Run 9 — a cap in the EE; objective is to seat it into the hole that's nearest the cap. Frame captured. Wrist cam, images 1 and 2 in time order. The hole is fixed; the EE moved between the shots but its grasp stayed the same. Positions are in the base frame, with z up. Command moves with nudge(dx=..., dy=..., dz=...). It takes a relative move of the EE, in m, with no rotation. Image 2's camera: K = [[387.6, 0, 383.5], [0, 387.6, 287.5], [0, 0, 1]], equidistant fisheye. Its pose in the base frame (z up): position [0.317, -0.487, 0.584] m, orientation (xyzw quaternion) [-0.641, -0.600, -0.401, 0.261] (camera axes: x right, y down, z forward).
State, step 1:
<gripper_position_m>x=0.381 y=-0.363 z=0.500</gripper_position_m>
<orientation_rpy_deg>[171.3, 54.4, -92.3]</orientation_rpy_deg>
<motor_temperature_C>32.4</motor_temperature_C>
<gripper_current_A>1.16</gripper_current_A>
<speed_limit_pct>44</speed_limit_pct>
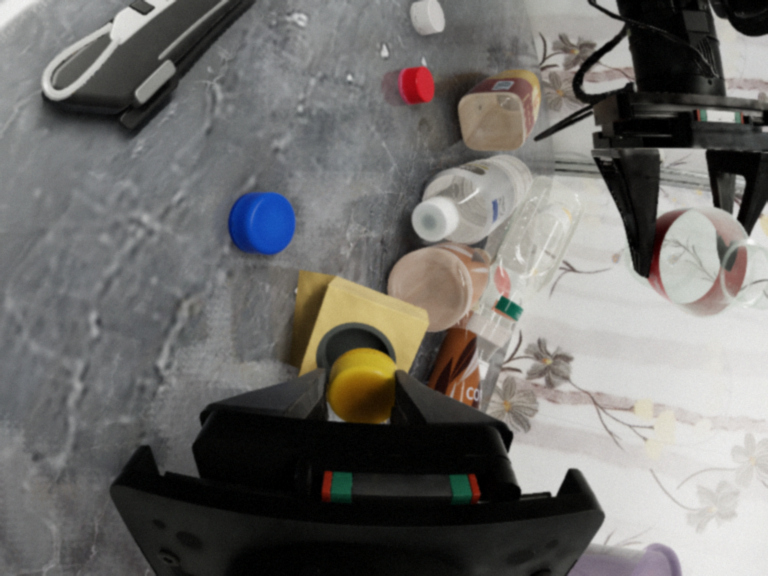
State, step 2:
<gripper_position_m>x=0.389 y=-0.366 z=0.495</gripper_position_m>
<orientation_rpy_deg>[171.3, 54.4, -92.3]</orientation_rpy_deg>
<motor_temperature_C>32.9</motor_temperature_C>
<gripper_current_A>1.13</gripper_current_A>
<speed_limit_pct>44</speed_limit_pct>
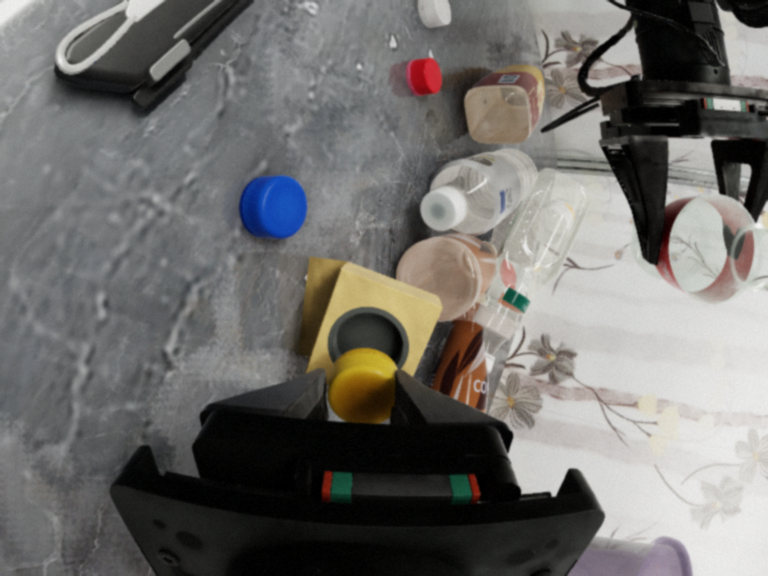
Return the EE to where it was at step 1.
nudge(dx=-0.008, dy=0.003, dz=0.005)
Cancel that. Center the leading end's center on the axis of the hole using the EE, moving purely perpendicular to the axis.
nudge(dx=-0.009, dy=0.000, dz=0.000)
